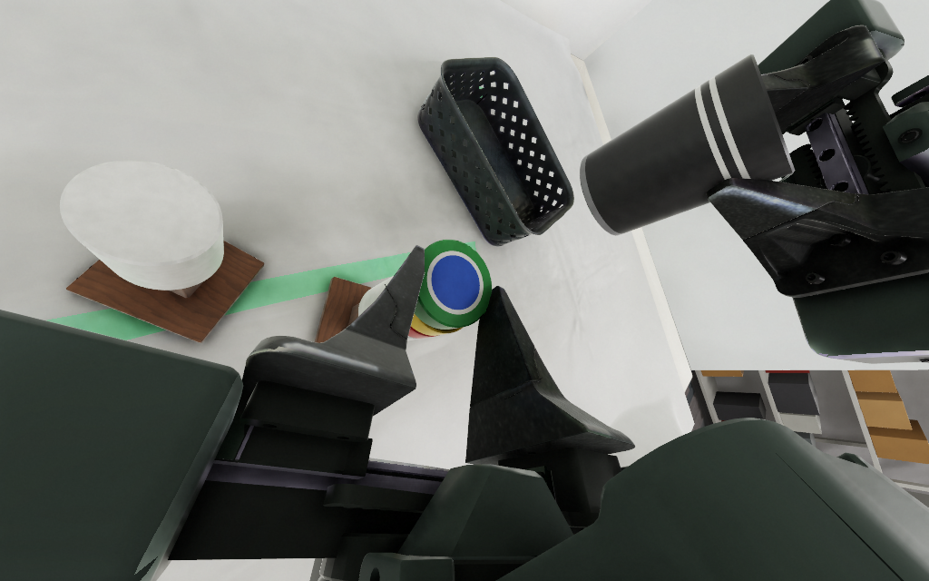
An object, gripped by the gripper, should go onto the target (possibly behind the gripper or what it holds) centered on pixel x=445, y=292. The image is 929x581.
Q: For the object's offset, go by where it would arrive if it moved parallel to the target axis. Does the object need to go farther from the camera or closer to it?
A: Farther from the camera, by 2 mm.

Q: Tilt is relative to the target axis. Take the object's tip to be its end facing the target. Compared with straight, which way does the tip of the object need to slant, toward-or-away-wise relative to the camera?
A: Toward the camera

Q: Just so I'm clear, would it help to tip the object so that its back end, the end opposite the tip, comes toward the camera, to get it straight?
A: No

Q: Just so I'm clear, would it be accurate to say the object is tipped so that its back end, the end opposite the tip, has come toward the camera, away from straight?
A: Yes

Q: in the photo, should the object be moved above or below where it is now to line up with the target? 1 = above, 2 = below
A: 2

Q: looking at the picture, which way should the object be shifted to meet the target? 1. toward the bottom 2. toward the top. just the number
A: 1

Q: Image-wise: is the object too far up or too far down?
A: Too far up
